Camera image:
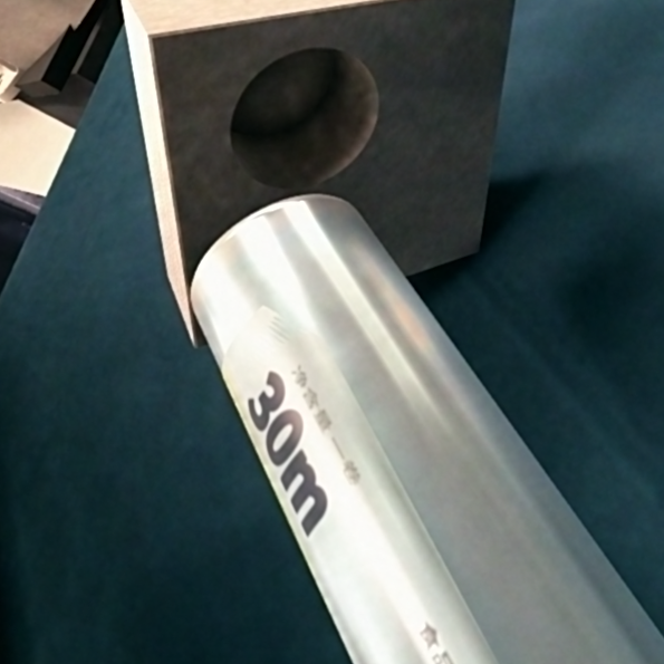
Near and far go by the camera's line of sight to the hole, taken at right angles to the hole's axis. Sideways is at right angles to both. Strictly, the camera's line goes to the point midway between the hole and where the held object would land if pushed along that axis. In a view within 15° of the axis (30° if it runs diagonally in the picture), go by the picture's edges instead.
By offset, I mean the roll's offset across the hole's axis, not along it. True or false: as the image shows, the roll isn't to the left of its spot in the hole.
False
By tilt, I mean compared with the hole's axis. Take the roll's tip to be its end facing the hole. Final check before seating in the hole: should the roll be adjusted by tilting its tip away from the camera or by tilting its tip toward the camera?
It should be adjusted by tilting its tip 12° away from the camera.
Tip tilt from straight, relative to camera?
12° toward the camera.
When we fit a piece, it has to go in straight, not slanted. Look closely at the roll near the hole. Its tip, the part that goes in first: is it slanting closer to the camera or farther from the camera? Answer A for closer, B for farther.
A
